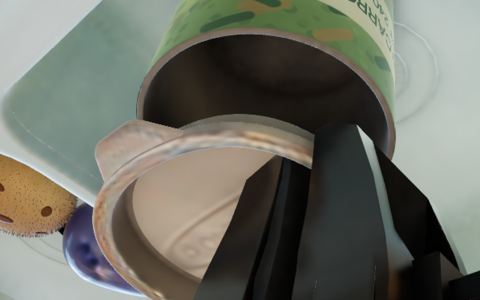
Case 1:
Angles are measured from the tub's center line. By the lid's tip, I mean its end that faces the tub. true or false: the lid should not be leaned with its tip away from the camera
true

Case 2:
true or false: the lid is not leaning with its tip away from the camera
false

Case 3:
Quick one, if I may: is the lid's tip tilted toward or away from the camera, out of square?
Away

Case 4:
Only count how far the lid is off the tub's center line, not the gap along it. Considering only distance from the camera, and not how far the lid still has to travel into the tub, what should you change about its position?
Move it closer to the camera

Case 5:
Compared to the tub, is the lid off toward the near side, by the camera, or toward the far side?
Toward the far side, 6 mm.
